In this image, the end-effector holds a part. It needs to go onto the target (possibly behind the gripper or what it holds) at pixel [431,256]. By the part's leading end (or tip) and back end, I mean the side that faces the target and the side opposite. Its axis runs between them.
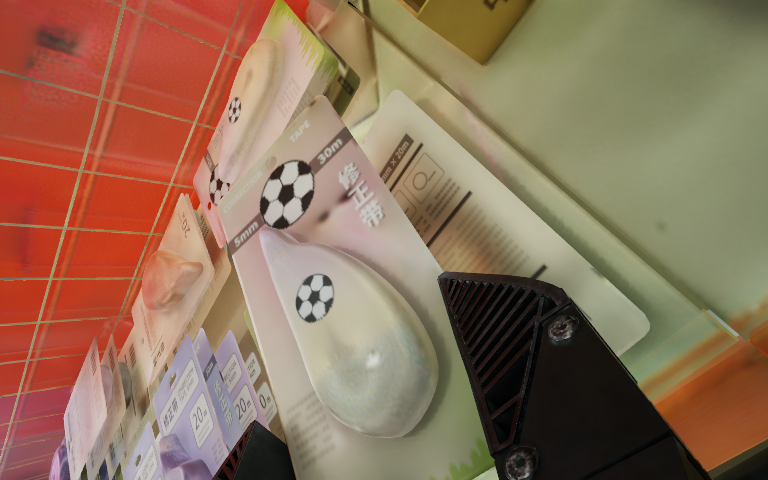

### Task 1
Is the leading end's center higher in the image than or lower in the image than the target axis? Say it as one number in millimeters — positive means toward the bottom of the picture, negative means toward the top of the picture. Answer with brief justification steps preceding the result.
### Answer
Leading end at [328, 281], target at [431, 256]
Gap along the axis ≈ 55.1 mm
Pushed straight on, it lands at [417, 280]
Its miss has a component of 25.0 px toward the bottom of the picture
Scale that way ≈ 2.11 px/mm
Offset = 25.0 / 2.11 = 11.8 mm
Answer: +11.8

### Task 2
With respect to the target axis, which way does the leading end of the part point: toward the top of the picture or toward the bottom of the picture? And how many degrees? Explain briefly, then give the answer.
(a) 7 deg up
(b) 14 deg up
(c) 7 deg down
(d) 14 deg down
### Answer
Leading end at [328, 281]
10 mm back along its center line: [311, 275]
If it were straight, that would be at [307, 281]
The difference has a component of 6.5 px toward the top of the picture
At about 2.74 px/mm, that's 6.5 / 2.74 = 2.4 mm
Its back end leans asin(2.4 / 10) = 14° that way, so its leading end points toward the bottom of the picture
Answer: d

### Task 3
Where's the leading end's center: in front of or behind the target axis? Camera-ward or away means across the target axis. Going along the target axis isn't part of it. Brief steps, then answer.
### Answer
Leading end at [328, 281], target at [431, 256]
Gap along the axis ≈ 55.1 mm
Pushed straight on, it lands at [417, 280]
Its miss has a component of 13.3 px away from the viewer
Scale that way ≈ 1.68 px/mm
Offset = 13.3 / 1.68 = 7.9 mm
Answer: behind

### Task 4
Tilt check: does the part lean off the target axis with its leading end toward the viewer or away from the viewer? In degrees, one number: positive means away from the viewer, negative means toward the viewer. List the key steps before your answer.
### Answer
If it were straight, the part would be seen about 51° from end-on
It's seen about 41° from end-on
Its back end leans 51 - 41 = 10° toward the viewer, so its leading end points away from the viewer
Answer: +10

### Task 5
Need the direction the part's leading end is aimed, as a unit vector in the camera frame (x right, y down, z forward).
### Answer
[0.52, 0.30, 0.80]

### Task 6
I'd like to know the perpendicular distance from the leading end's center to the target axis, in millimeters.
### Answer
14.2 mm
